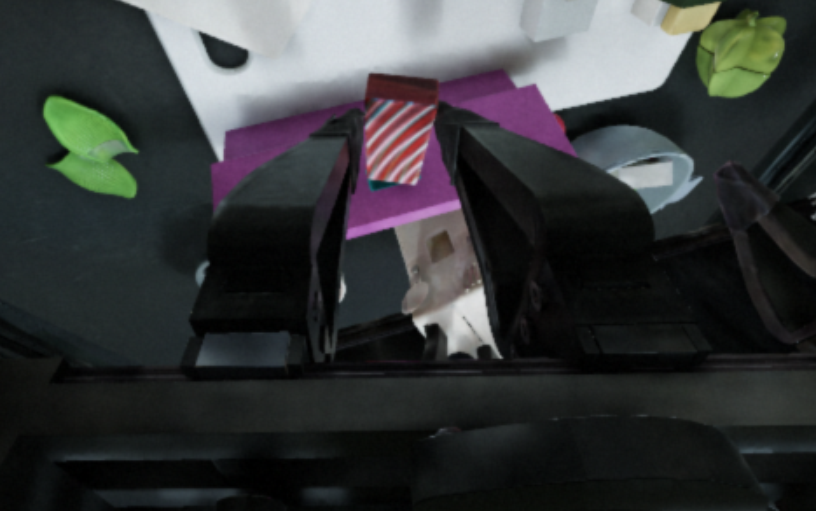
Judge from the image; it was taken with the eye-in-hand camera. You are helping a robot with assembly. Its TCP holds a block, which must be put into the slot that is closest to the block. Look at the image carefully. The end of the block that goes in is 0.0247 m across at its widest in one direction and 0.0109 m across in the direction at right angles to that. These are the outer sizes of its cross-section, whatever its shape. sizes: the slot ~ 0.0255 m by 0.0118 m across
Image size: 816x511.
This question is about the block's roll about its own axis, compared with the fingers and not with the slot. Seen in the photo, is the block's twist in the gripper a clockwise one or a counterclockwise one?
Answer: It's a clockwise twist.
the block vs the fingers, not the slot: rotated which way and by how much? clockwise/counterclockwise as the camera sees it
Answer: clockwise, 8.8°
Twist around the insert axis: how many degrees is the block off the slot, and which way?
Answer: 22.3°, clockwise
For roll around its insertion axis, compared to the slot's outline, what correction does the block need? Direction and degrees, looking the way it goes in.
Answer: Counterclockwise 22.3°
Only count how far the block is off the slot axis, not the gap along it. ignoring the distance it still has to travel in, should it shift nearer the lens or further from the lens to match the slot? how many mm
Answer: further from the lens, 5 mm
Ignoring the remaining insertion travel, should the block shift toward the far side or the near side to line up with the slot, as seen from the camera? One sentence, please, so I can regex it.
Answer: It should shift toward the far side.
